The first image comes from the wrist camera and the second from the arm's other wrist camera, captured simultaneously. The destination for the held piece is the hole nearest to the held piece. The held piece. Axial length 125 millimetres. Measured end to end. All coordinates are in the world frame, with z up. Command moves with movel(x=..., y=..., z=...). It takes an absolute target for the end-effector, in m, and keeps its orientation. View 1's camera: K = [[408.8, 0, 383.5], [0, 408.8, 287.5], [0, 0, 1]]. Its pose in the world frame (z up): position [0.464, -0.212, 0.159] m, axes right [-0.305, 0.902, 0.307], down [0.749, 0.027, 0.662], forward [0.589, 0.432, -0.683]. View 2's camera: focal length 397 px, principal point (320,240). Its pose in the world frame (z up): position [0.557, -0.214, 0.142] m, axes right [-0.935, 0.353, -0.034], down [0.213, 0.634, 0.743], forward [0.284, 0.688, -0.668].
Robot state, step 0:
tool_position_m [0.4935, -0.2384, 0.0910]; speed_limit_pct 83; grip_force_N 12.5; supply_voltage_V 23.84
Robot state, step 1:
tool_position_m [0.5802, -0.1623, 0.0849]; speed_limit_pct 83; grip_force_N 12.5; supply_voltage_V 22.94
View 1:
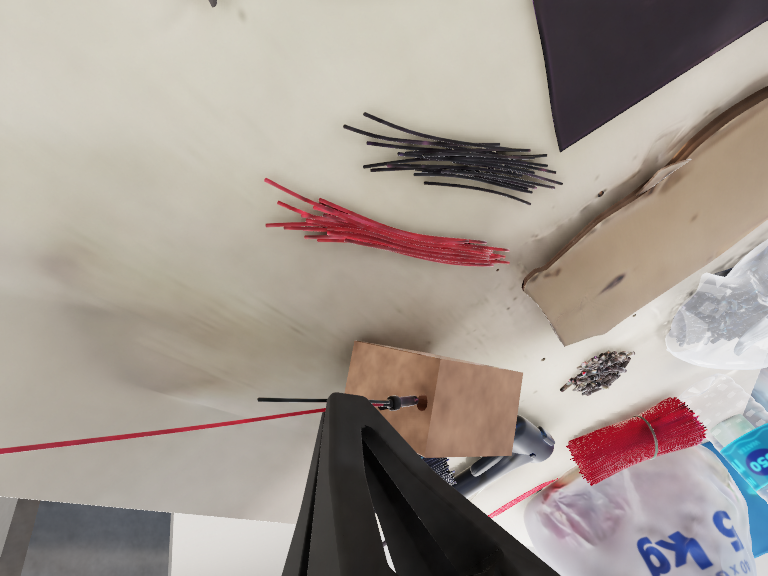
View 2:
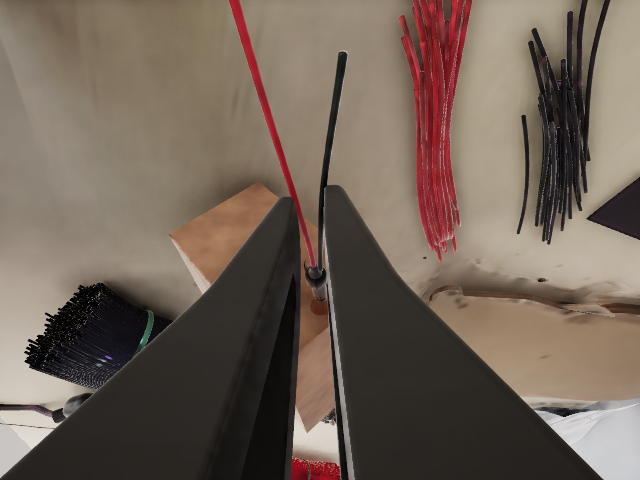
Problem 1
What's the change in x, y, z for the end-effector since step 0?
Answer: [0.0867, 0.0761, -0.0061]
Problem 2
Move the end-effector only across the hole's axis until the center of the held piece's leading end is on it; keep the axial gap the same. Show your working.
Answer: Now at [0.5802, -0.1623, 0.0849]
Move by [-0.0001, 0.0000, 0.0009]
x: 0.5802 - 0.0001 = 0.5801
y: -0.1623 + 0.0000 = -0.1623
z: 0.0849 + 0.0009 = 0.0858
Final answer: movel(x=0.5801, y=-0.1623, z=0.0858)
